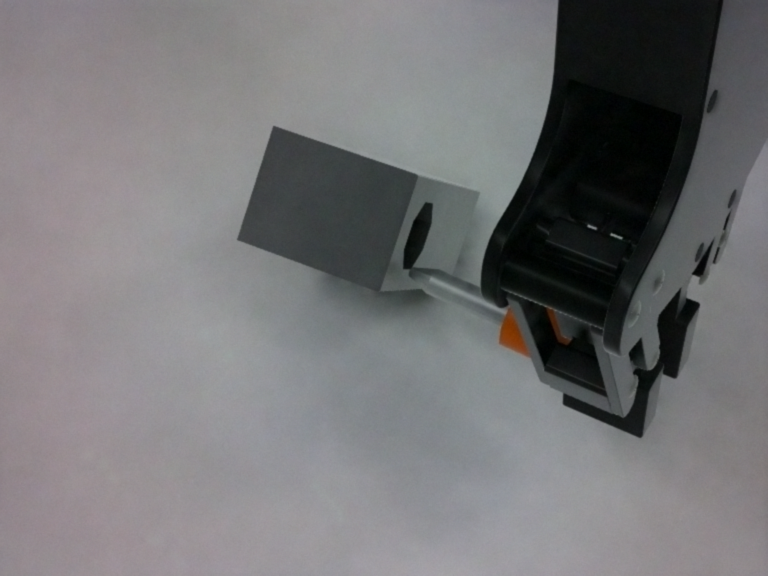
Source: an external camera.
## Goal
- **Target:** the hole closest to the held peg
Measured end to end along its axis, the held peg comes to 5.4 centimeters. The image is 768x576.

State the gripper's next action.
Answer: Tilt the held peg's back end 4° toward the top of the picture and 3° away from the viewer, pivoting on its leading end. Move the held peg 8.2 mm toward the top of the picture and 4.5 mm away from the viewer. Then push it straight in.
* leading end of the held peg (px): (410, 271)
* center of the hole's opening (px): (418, 236)
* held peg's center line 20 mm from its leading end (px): (488, 305)
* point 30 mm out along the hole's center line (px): (539, 279)
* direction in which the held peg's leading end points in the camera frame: [-0.86, -0.39, 0.32]
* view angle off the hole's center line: 75°
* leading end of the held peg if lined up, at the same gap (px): (426, 239)
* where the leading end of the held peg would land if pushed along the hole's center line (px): (401, 268)
